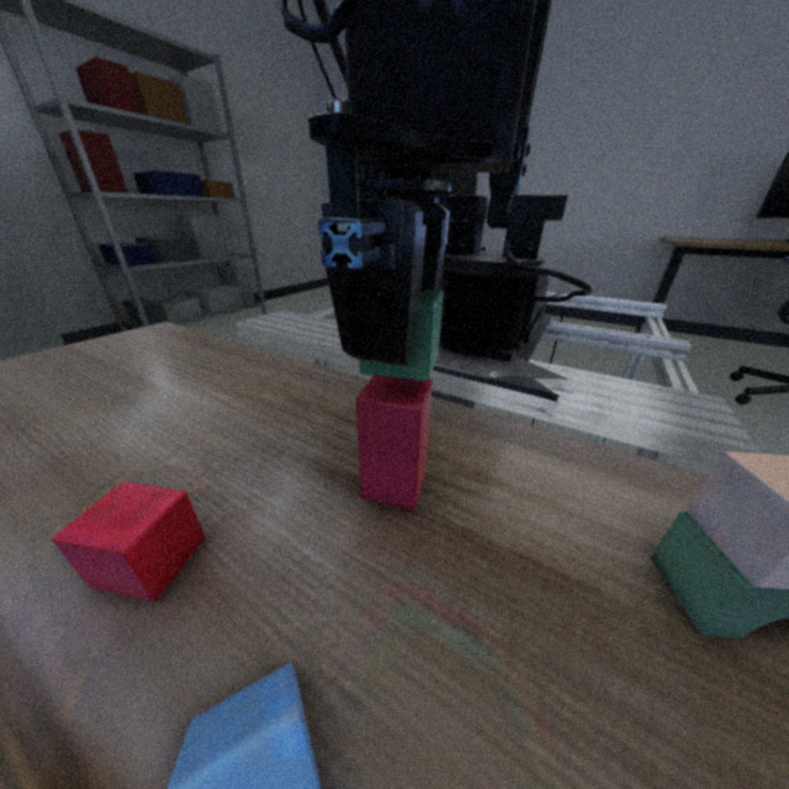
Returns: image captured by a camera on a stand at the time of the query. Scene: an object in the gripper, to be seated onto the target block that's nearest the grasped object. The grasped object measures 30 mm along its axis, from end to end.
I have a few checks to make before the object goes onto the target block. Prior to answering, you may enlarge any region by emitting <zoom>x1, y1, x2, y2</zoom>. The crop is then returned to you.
<zoom>310, 300, 480, 470</zoom>
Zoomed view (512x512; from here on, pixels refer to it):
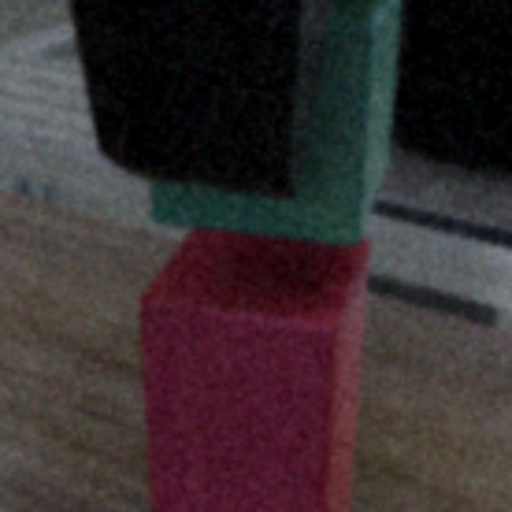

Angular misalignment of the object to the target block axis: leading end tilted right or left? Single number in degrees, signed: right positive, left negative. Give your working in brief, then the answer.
Leading end at [276, 193]
10 mm back along its center line: [278, 129]
If it were straight, that would be at [278, 129]
The difference has a component of 0.4 px left
At about 7.04 px/mm, that's 0.4 / 7.04 = 0.1 mm
Its upper end leans asin(0.1 / 10) = 1° that way, so its leading end points right
Answer: 1

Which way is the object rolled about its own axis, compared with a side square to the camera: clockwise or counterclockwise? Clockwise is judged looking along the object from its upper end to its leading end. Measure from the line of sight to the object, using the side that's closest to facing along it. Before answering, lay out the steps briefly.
Across its leading end, its midline runs from [182, 183] to [375, 204]
Square to the camera, that would run from [177, 192] to [376, 195]
So it's rolled about 13° clockwise
Answer: clockwise

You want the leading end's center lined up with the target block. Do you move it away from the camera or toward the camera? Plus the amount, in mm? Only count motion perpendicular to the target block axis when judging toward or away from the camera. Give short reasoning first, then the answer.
Leading end at [276, 193], target block at [261, 263]
Gap along the axis ≈ 10.9 mm
Pushed straight on, it lands at [275, 259]
Its miss has a component of 4.7 px away from the camera
Scale that way ≈ 3.07 px/mm
Offset = 4.7 / 3.07 = 1.5 mm
Answer: toward, 1.5 mm

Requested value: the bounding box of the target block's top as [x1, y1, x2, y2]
[135, 213, 372, 326]

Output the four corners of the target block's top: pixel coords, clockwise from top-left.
[199, 213], [372, 234], [338, 326], [135, 296]

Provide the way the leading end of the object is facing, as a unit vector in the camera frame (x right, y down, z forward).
[-0.01, 0.87, 0.50]

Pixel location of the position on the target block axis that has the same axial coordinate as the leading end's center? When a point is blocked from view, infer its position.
[262, 197]
